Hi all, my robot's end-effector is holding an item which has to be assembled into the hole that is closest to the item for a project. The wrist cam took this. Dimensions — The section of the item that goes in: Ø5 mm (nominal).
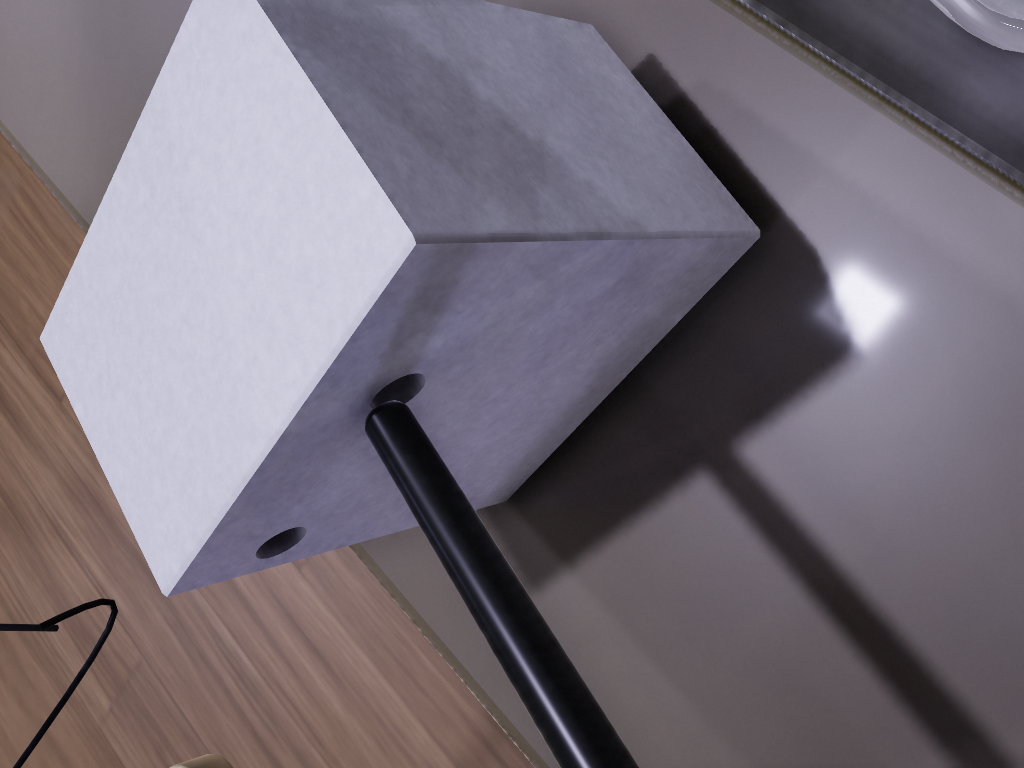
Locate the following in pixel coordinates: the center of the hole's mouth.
(398, 393)
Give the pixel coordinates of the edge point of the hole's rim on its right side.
(425, 376)
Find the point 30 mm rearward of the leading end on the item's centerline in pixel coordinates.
(553, 692)
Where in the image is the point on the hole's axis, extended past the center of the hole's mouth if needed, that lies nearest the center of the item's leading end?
(404, 403)
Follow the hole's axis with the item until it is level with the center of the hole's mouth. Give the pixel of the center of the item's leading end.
(376, 402)
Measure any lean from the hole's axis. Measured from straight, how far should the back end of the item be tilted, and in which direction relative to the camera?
8°, away from the camera
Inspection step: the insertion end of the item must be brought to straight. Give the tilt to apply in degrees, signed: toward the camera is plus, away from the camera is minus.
8°
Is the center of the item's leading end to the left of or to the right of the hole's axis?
Left
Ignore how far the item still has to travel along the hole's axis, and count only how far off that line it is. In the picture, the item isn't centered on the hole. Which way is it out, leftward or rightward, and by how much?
Leftward, 2.1 mm
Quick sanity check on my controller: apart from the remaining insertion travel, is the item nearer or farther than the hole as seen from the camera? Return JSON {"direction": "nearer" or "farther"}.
{"direction": "nearer"}
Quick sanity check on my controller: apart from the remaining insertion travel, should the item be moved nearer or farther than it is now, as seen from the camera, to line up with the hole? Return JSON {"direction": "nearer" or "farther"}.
{"direction": "farther"}
